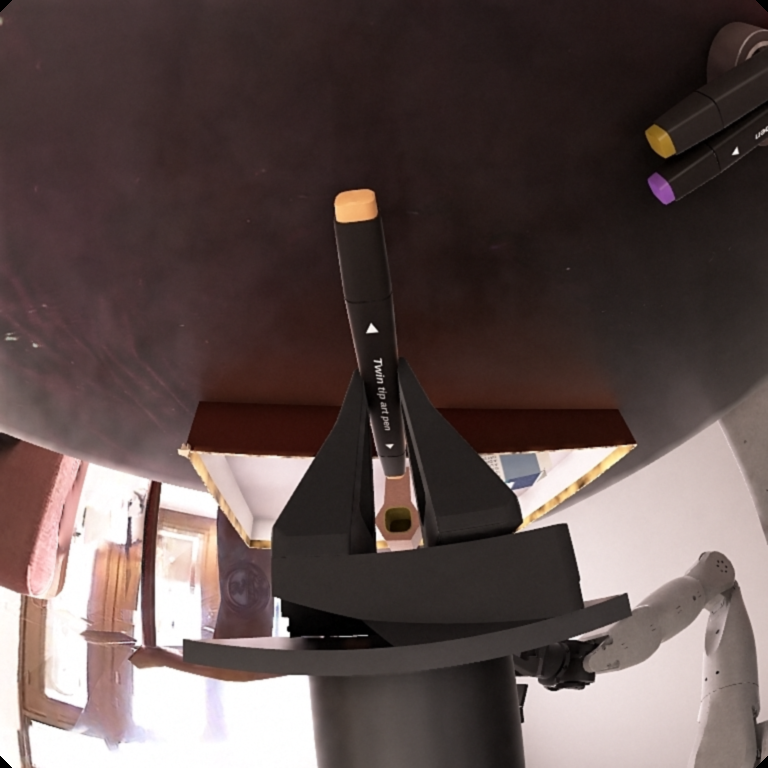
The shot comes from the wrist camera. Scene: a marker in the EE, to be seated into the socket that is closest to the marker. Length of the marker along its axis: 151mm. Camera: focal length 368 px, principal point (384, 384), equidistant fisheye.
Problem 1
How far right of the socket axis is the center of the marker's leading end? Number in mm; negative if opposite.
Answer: 6.9
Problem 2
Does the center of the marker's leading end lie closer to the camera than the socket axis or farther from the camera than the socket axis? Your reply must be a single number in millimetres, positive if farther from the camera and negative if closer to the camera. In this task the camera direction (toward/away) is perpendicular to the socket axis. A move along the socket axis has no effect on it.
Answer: 1.3
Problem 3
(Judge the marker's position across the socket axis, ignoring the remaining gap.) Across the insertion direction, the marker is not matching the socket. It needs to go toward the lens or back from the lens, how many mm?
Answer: Toward the lens, 1.3 mm.
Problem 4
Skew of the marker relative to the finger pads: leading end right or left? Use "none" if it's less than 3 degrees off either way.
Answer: none
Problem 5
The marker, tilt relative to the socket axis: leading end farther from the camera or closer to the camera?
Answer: closer
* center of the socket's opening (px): (398, 519)
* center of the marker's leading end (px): (394, 471)
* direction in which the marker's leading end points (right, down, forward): [0.09, 0.64, 0.76]
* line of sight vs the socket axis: 16 degrees
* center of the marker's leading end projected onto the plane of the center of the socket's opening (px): (406, 515)
